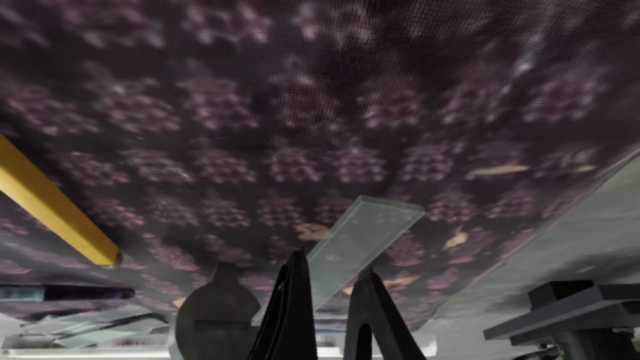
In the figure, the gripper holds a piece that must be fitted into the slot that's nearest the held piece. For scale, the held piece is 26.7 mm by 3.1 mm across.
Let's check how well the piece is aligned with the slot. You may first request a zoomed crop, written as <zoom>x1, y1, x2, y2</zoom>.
<zoom>140, 100, 400, 360</zoom>
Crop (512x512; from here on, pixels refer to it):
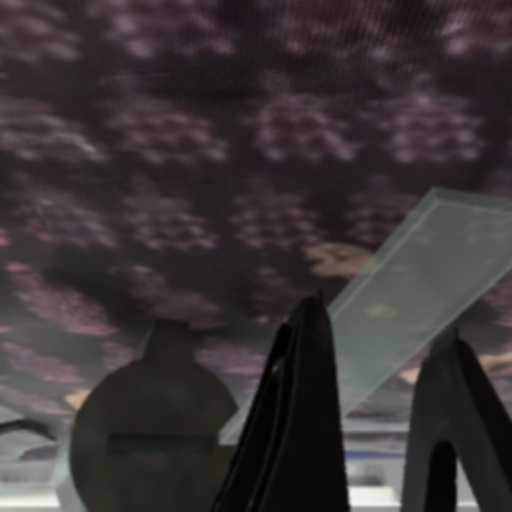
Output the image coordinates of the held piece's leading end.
[268, 437]
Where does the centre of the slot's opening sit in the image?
[161, 443]
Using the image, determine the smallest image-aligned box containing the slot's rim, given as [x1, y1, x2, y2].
[105, 432, 214, 454]
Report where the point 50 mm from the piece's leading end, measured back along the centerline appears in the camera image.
[354, 351]
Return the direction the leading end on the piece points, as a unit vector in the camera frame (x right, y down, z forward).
[-0.45, 0.63, 0.63]
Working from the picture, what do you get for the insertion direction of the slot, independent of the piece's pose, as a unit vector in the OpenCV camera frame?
[-0.43, 0.49, 0.76]
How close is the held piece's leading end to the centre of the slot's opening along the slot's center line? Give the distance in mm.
Can't tell exactly from nearly end-on: probably 4 to 26 mm. A side view would help.
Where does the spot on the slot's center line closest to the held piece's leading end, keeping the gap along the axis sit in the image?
[178, 430]
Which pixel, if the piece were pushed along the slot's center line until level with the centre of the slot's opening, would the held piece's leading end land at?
[246, 449]
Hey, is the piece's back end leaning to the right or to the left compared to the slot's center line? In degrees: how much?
right, 2°
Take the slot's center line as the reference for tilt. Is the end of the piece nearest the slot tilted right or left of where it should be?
left
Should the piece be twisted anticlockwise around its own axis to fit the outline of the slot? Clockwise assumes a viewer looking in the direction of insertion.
no
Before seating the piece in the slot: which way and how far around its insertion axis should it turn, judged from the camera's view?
clockwise 3°
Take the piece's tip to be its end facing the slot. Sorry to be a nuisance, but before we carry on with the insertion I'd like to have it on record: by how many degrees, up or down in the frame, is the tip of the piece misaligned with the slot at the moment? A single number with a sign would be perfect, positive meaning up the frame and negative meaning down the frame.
-11°
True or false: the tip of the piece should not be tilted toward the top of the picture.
False
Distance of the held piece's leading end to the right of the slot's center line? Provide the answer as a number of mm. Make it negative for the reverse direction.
+23.7
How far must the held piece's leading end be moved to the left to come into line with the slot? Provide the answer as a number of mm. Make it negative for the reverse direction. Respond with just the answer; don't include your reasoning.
+23.7
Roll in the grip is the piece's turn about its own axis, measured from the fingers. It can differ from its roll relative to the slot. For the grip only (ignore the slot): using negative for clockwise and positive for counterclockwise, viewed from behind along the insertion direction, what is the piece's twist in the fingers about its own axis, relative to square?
11°
